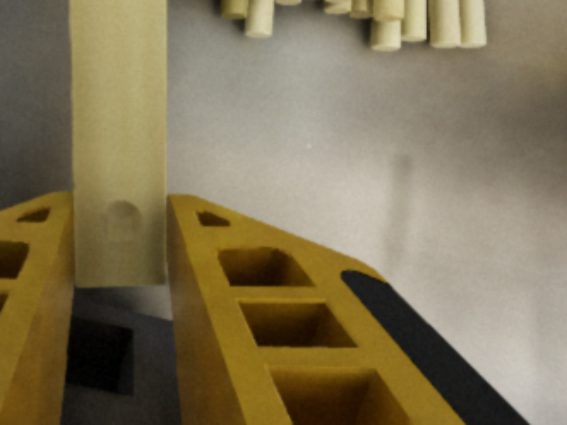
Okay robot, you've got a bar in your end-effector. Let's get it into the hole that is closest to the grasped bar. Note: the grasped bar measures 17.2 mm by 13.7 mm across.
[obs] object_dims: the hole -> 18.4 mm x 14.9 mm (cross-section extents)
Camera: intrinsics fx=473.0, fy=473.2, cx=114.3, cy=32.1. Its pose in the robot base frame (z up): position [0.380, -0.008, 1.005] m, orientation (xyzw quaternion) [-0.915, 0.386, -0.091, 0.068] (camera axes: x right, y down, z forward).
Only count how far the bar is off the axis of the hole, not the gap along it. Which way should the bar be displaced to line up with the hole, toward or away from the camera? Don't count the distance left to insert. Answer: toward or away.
toward
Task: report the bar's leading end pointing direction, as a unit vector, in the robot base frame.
[-0.65, -0.69, -0.32]
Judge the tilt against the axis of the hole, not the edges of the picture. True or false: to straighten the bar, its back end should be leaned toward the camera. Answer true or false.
true
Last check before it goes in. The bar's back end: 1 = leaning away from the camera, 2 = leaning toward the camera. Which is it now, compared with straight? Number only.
1
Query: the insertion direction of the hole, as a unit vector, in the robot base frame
[-0.73, -0.44, -0.52]
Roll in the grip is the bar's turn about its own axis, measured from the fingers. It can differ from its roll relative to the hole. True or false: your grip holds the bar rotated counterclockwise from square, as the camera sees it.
True
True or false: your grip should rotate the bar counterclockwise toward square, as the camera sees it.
False
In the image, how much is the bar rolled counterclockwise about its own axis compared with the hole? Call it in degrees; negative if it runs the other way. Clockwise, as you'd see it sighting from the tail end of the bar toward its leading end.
2
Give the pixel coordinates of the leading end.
(119, 265)
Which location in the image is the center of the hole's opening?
(91, 351)
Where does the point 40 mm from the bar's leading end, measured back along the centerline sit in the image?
(117, 73)
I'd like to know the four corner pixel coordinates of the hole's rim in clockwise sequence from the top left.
(55, 311), (133, 329), (133, 397), (43, 377)
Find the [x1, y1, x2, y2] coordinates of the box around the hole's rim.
[43, 311, 133, 397]
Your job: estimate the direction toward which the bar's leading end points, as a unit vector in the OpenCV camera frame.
[0.01, 0.99, 0.13]
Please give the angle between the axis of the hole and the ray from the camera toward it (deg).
38 degrees
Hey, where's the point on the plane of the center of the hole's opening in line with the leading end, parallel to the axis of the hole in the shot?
(95, 340)
